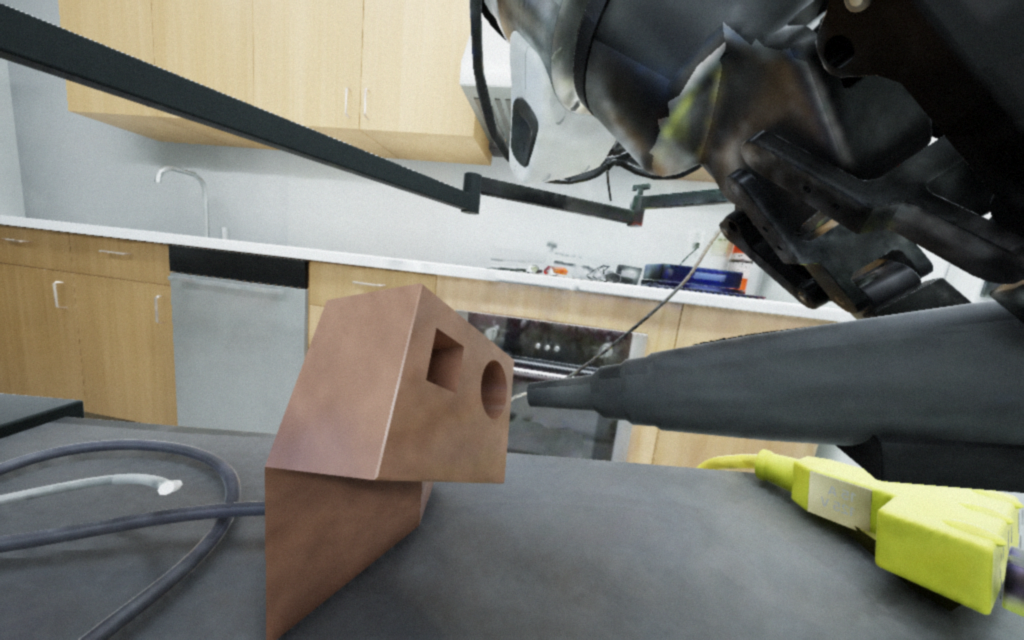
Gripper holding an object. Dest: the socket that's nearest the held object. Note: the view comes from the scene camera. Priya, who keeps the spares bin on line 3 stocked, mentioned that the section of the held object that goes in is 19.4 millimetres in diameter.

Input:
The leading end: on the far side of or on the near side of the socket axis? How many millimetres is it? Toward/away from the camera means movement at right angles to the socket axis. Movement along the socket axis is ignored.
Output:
2.2 mm to the far side
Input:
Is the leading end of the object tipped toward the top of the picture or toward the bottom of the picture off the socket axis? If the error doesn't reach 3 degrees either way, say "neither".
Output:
neither
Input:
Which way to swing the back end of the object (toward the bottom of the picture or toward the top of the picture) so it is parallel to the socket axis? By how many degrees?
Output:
1 degree down
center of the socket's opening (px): x=494, y=389
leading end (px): x=531, y=394
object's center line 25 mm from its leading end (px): x=590, y=392
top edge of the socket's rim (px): x=494, y=360
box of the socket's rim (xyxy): [480, 360, 506, 419]
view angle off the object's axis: 70 degrees
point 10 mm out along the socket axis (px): x=515, y=388
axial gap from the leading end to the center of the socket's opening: 16.0 mm
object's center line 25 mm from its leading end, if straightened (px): x=590, y=394
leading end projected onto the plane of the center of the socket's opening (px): x=497, y=395
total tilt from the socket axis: 2 degrees
